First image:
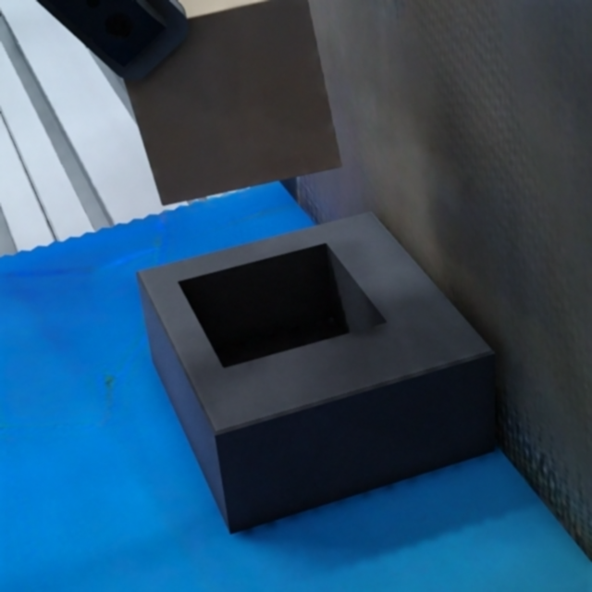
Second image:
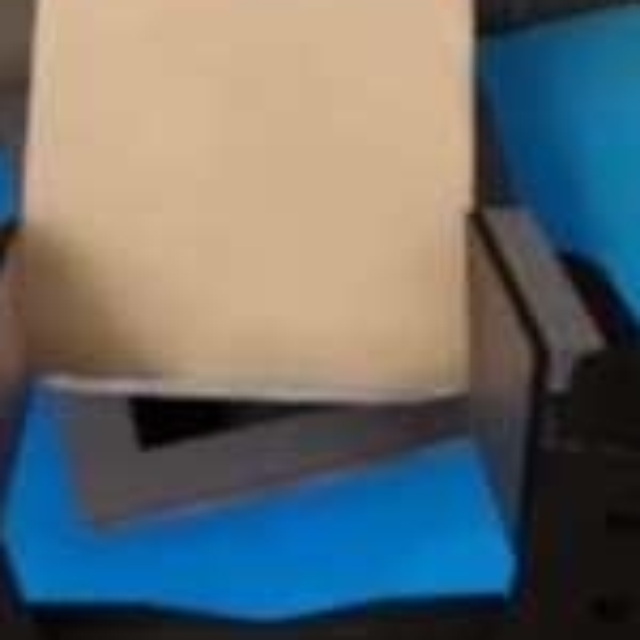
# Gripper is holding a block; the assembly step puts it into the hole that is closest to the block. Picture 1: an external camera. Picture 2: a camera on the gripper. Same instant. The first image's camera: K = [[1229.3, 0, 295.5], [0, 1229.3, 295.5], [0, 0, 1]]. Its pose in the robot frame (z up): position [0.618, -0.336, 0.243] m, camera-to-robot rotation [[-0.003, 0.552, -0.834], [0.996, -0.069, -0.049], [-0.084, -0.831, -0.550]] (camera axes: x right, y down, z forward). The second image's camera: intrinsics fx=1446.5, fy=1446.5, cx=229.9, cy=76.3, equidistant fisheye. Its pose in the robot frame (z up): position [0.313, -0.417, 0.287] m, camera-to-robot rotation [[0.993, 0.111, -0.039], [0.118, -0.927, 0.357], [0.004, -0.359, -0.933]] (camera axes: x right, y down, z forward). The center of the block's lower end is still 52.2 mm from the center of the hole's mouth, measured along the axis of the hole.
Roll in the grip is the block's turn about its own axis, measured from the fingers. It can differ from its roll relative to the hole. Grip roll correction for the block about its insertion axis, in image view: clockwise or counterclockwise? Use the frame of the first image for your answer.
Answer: counterclockwise
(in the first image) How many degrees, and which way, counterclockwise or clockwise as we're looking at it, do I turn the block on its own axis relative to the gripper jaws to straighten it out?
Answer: 3 degrees counterclockwise
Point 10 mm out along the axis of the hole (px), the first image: (275, 273)
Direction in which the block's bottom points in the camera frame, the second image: [0.01, 0.25, 0.97]
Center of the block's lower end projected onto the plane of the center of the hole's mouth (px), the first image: (266, 301)
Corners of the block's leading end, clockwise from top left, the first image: (164, 128), (325, 92), (342, 167), (161, 207)
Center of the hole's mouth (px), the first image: (278, 301)
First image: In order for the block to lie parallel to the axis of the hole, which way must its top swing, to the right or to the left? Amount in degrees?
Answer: Right, 7 degrees
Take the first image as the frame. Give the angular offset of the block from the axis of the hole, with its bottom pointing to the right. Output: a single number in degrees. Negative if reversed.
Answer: +7
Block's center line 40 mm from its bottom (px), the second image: (249, 173)
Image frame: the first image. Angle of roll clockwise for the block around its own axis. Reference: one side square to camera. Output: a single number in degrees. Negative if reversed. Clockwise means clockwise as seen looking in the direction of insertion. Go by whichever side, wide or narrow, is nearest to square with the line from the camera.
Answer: +4
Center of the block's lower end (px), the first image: (248, 146)
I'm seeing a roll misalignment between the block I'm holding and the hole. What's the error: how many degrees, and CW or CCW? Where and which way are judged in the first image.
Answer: 15° CW
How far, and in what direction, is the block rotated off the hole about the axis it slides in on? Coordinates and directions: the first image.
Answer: 15 degrees clockwise
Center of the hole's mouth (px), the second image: (246, 282)
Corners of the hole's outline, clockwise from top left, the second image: (79, 181), (347, 121), (419, 385), (137, 451)
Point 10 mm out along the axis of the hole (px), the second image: (247, 269)
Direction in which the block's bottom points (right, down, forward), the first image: [0.20, 0.81, 0.54]
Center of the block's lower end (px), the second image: (247, 225)
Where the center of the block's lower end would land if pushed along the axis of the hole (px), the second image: (243, 302)
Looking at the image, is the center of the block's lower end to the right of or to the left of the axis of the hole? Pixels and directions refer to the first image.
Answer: Left
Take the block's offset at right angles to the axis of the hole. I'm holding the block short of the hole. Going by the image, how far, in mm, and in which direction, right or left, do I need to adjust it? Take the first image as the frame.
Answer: 4 mm, right
